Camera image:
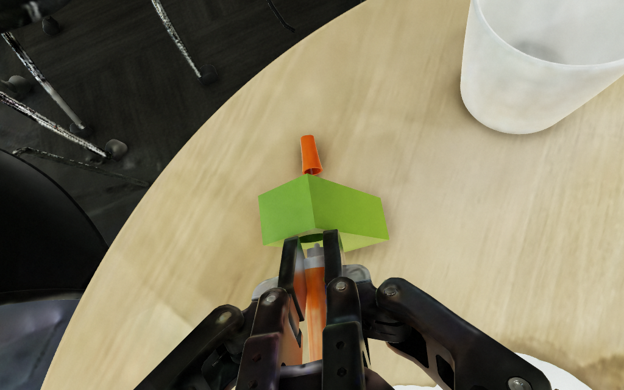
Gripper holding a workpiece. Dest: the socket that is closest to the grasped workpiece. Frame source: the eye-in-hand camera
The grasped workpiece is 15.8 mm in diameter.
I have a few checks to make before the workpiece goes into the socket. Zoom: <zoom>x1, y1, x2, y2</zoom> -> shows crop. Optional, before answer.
<zoom>240, 200, 380, 340</zoom>
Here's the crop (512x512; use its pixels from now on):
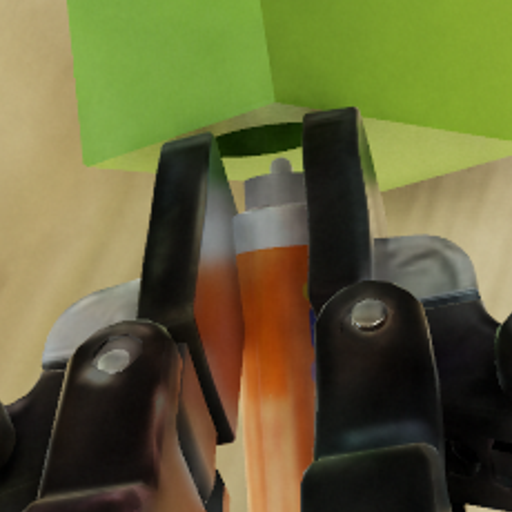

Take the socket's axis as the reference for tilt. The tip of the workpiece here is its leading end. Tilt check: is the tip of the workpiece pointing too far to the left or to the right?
right

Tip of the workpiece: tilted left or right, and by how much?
Right by 4°

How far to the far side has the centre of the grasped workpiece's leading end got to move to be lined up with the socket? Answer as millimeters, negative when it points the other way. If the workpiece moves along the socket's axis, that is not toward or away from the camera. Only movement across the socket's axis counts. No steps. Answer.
5.0

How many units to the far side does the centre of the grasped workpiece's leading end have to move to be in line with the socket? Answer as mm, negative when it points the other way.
5.0

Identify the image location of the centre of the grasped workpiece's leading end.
(280, 157)

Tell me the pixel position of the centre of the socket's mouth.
(264, 140)

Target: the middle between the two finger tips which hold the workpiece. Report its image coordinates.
(276, 181)

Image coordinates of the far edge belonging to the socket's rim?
(267, 154)

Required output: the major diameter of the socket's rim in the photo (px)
136

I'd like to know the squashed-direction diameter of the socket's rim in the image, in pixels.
29

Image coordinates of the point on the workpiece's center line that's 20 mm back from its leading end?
(292, 302)

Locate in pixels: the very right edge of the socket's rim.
(332, 130)

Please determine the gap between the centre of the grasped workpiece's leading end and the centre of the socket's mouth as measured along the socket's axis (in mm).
3.8

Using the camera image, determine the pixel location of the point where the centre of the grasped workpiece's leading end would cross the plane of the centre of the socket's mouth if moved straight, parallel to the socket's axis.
(276, 131)

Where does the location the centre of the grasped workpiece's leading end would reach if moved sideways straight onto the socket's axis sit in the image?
(268, 166)
